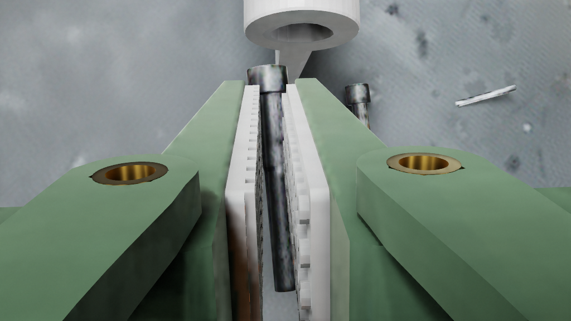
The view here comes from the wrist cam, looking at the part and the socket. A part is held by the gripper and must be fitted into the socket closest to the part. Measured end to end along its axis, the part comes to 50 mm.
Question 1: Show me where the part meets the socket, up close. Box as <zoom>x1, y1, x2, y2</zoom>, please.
<zoom>150, 0, 410, 260</zoom>
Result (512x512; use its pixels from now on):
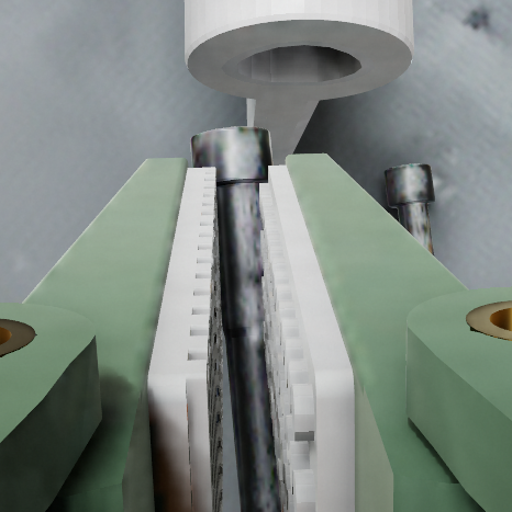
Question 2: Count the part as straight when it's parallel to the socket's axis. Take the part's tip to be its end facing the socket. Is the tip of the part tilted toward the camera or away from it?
toward
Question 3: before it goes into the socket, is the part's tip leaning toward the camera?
yes
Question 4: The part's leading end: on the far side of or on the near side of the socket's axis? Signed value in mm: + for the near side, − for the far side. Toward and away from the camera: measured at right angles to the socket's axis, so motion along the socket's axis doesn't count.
0.1
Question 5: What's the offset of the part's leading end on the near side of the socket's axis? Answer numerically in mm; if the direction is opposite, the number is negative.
0.1
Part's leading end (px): (229, 131)
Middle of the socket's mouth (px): (299, 64)
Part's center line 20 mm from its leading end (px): (246, 305)
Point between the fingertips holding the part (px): (240, 267)
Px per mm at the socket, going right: 8.7
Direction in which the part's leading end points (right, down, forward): [-0.10, -0.99, 0.06]
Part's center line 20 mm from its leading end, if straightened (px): (232, 304)
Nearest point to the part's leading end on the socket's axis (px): (300, 130)
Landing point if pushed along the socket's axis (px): (228, 65)
